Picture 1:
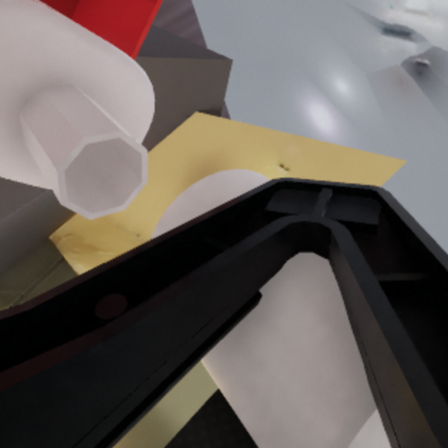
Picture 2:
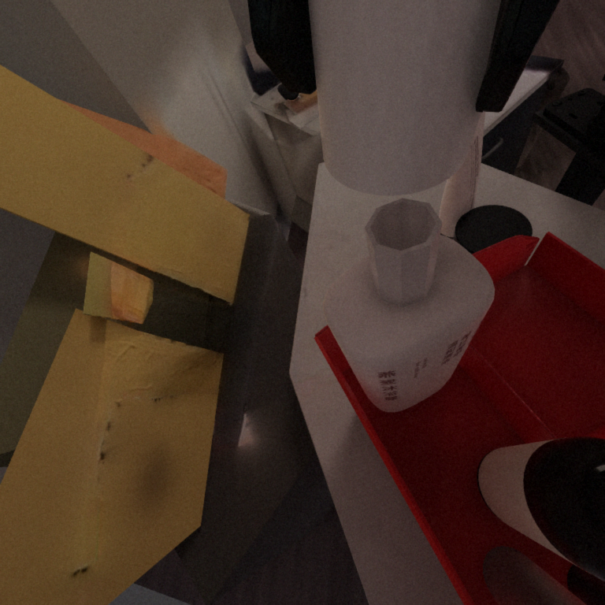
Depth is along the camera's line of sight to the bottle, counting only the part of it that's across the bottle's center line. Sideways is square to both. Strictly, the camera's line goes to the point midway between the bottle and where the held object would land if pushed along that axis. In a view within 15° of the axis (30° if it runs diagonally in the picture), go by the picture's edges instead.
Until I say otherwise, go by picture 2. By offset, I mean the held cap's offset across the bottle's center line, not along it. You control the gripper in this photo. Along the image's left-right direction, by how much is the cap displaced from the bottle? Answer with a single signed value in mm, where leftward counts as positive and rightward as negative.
+1.8 mm
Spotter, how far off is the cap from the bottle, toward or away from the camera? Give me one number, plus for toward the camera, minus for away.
+7.7 mm
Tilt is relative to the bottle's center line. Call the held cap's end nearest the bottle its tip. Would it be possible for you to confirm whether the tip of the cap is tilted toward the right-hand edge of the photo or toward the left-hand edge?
It is tilted toward the left-hand edge.
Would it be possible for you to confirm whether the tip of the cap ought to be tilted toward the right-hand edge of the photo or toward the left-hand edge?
It ought to be tilted toward the right-hand edge.
